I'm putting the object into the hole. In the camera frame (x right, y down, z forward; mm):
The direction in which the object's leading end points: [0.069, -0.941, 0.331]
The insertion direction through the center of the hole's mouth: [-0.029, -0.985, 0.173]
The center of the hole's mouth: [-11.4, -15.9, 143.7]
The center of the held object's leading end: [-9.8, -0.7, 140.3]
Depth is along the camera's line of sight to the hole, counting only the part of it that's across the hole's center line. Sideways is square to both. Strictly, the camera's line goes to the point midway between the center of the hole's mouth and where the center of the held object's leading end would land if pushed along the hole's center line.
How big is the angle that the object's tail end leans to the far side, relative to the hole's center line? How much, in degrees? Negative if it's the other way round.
-9.0

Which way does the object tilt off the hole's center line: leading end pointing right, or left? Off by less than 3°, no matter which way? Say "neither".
right

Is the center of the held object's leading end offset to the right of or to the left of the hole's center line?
right

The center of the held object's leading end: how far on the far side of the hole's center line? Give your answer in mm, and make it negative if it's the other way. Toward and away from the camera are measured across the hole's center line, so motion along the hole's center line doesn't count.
-1
